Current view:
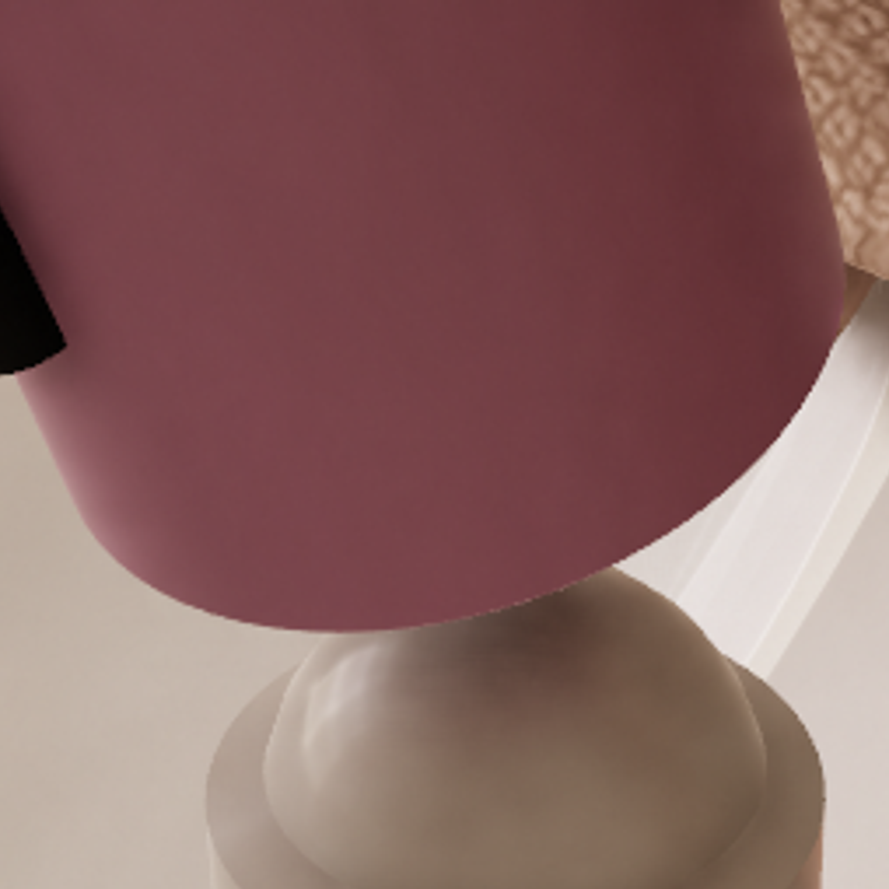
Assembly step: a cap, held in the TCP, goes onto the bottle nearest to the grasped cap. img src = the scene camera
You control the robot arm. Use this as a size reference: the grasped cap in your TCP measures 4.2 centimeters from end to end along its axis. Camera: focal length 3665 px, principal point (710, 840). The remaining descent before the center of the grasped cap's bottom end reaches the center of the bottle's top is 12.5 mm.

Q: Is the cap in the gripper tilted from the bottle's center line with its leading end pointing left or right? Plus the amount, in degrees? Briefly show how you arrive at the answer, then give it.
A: Leading end at (449, 345)
10 mm back along its center line: (387, 172)
If it were straight, that would be at (443, 147)
The difference has a component of 56.4 px left
At about 23.03 px/mm, that's 56.4 / 23.03 = 2.4 mm
Its tail end leans asin(2.4 / 10) = 14° that way, so its leading end points right
=> Right, 14 deg
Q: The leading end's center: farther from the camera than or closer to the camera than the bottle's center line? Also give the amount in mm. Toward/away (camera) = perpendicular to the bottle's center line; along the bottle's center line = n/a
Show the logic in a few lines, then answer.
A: Leading end at (449, 345), bottle at (513, 595)
Gap along the axis ≈ 12.5 mm
Pushed straight on, it lands at (456, 572)
Its miss has a component of 23.7 px farther from the camera
Scale that way ≈ 12.08 px/mm
Offset = 23.7 / 12.08 = 2.0 mm
=> Farther, 2.0 mm
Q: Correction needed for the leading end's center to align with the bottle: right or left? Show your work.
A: Leading end at (449, 345), bottle at (513, 595)
Gap along the axis ≈ 12.5 mm
Pushed straight on, it lands at (456, 572)
Its miss has a component of 56.2 px left
Scale that way ≈ 21.17 px/mm
Offset = 56.2 / 21.17 = 2.7 mm
=> Right
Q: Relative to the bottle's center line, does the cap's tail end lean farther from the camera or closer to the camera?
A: Closer
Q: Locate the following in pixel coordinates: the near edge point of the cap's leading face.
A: (469, 622)
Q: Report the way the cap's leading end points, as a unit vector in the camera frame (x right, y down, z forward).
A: [0.22, 0.65, 0.72]
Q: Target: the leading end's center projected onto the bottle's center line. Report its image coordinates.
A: (509, 367)
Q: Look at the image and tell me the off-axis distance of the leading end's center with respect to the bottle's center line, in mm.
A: 3.3 mm
